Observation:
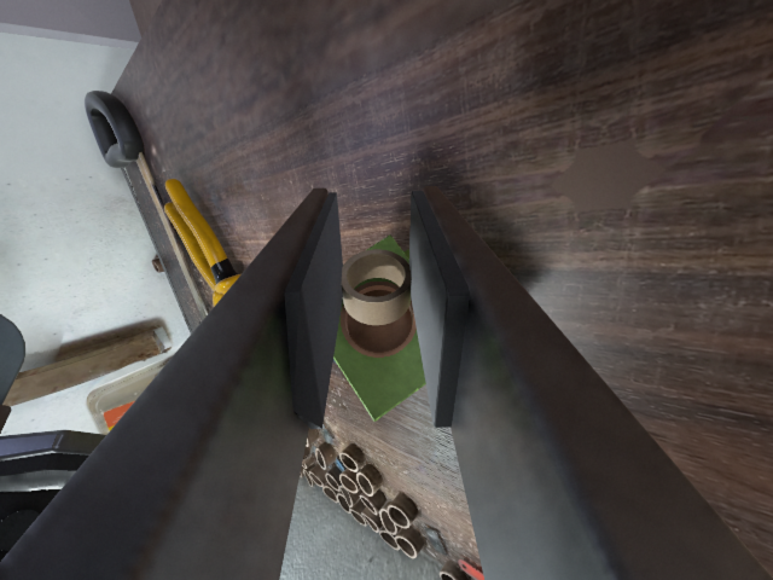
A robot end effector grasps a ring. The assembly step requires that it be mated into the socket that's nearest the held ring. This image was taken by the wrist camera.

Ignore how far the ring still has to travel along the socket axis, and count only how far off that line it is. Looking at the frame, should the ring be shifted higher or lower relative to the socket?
Lower

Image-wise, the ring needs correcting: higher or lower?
Lower

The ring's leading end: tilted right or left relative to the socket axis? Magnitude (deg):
0 deg

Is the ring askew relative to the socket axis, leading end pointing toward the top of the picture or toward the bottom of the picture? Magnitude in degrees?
Down, 25 deg
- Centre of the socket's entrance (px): (378, 318)
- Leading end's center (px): (377, 298)
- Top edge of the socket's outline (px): (379, 285)
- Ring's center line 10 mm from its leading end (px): (376, 276)
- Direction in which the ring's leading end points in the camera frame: [0.01, 0.64, 0.77]

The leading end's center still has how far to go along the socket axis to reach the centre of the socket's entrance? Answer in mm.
Can't tell exactly from nearly end-on: about 20 to 34 mm. A side view would settle it.
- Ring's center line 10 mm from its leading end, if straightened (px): (375, 289)
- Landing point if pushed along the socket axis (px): (379, 313)
